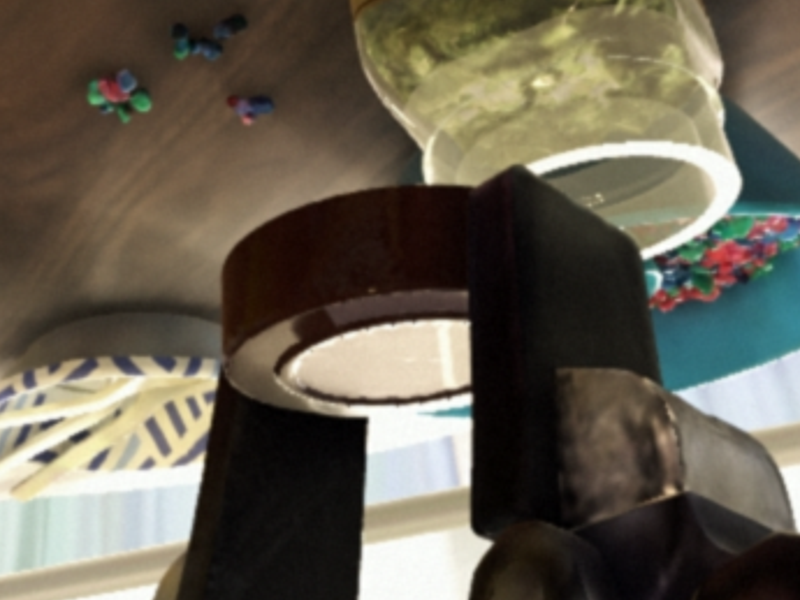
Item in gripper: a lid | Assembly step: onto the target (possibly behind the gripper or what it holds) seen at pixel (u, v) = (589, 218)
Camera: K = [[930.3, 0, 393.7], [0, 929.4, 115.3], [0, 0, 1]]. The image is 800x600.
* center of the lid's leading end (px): (399, 269)
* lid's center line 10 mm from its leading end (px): (407, 344)
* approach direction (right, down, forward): [-0.12, -0.84, 0.54]
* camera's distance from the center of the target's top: 12.1 cm
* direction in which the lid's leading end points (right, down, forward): [-0.09, -0.82, 0.56]
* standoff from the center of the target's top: 2 mm
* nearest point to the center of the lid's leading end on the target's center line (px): (593, 233)
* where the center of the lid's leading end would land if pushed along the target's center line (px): (397, 255)

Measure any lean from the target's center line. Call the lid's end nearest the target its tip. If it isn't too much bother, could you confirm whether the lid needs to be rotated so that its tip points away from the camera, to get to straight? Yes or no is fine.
No

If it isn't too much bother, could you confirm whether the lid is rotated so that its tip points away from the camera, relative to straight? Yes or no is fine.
Yes

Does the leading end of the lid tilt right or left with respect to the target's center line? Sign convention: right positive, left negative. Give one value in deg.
1
